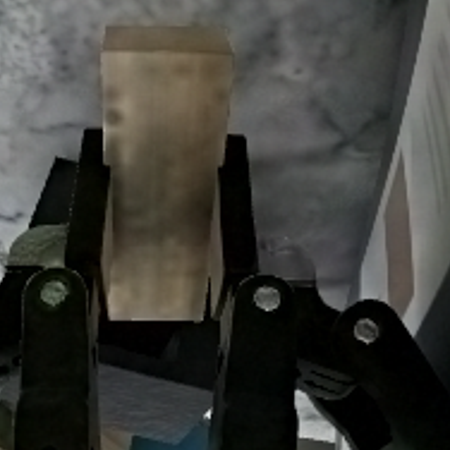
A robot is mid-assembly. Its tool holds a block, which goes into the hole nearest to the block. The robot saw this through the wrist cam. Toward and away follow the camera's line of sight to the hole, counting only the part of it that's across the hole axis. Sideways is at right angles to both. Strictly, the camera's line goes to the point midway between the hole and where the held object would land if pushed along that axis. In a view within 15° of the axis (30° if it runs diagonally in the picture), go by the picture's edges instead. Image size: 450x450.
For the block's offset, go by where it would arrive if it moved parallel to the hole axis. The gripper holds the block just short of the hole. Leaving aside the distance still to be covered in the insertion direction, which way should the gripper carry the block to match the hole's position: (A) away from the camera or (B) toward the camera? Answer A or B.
A
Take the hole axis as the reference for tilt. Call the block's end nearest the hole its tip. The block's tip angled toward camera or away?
toward
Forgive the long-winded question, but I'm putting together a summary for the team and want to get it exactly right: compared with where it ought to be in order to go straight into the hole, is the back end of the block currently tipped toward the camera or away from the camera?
Away
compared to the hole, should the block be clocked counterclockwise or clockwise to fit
clockwise
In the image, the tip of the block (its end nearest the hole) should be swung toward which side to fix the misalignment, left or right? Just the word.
left
